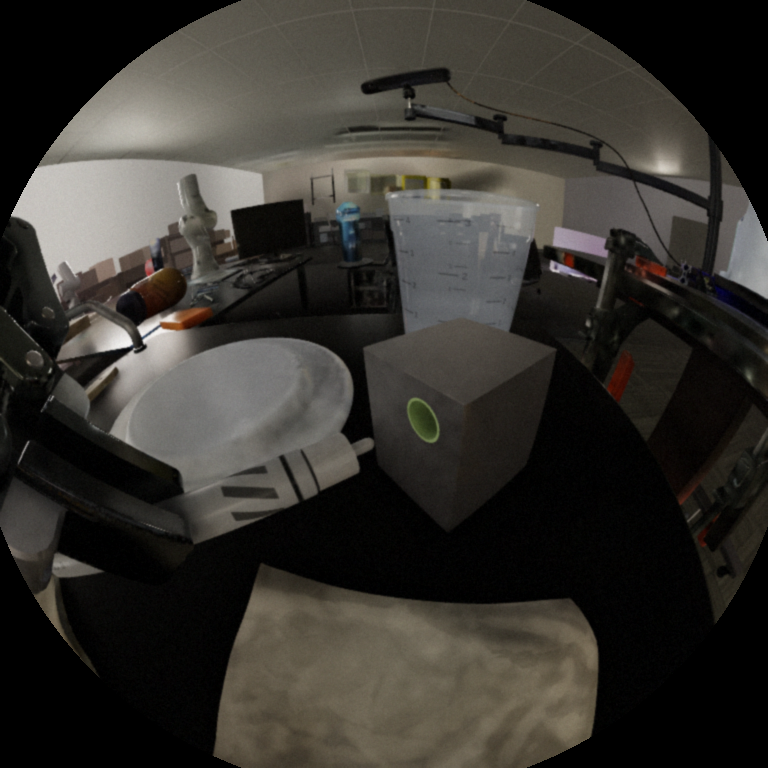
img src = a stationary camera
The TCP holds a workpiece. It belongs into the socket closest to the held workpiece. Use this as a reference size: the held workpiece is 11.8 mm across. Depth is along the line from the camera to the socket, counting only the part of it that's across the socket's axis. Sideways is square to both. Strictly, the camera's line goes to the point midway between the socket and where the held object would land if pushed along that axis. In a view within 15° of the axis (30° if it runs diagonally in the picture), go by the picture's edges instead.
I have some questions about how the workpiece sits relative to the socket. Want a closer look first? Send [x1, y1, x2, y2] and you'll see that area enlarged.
[200, 300, 500, 600]
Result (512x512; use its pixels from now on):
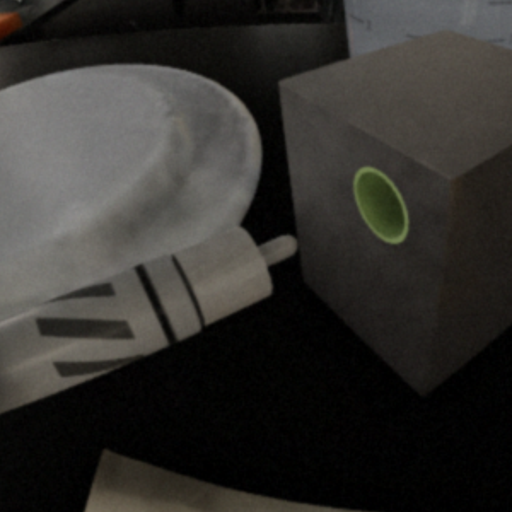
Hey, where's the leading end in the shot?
[296, 241]
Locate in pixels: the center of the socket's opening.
[379, 205]
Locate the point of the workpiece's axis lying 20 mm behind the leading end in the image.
[173, 297]
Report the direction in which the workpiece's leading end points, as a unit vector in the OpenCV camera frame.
[0.83, -0.32, 0.45]
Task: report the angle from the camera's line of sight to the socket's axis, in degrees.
59
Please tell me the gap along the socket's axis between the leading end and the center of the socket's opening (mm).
17.4
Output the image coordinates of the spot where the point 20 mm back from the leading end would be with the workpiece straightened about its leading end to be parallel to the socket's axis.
[174, 299]
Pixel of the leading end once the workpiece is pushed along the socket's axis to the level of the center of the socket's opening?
[384, 196]
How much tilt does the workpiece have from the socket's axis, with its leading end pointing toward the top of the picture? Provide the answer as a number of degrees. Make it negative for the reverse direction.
-1
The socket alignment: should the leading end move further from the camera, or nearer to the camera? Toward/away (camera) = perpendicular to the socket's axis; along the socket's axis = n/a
further
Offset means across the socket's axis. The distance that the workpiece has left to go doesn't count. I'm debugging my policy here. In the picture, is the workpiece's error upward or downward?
Upward
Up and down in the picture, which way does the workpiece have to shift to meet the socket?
Down
